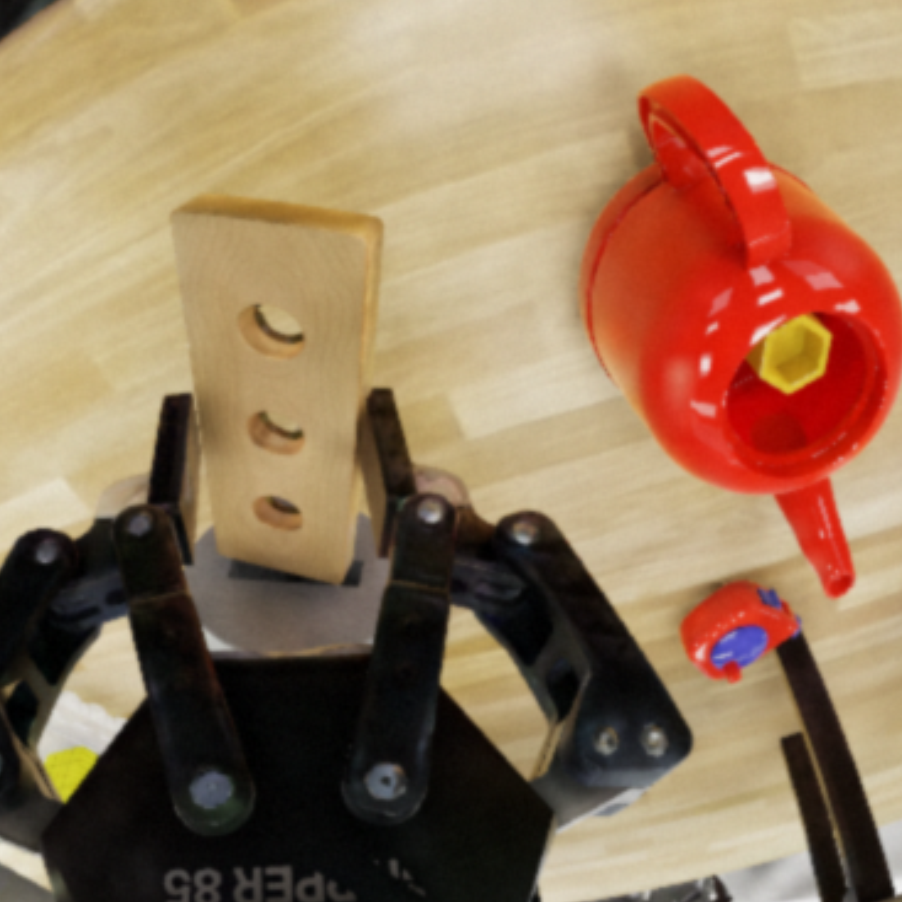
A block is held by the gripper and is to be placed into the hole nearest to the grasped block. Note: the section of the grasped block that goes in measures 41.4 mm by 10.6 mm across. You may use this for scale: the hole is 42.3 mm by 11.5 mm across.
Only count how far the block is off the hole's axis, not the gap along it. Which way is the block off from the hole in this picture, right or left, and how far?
Left, 3 mm

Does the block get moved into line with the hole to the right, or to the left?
right

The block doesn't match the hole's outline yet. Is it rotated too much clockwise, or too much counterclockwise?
It's rotated too much clockwise.

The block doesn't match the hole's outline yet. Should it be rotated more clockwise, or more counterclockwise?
It should be rotated more counterclockwise.

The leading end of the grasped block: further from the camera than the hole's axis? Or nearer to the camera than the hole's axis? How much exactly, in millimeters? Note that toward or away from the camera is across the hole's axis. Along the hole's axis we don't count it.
0 mm

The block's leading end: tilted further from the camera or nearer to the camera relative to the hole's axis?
Further

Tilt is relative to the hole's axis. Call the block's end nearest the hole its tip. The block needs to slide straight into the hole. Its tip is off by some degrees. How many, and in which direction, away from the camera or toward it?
7.9 degrees, away from the camera.

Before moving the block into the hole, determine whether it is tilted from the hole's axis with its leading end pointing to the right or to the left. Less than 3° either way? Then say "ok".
ok
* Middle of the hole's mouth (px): (295, 569)
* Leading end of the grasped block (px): (285, 561)
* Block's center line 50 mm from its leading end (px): (283, 445)
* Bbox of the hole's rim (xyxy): [227, 552, 362, 587]
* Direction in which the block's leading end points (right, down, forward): [-0.02, 0.60, 0.80]
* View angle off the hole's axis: 44.1°
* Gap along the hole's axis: 4 mm
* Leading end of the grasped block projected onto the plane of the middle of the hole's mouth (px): (286, 570)
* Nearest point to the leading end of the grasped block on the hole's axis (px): (295, 560)
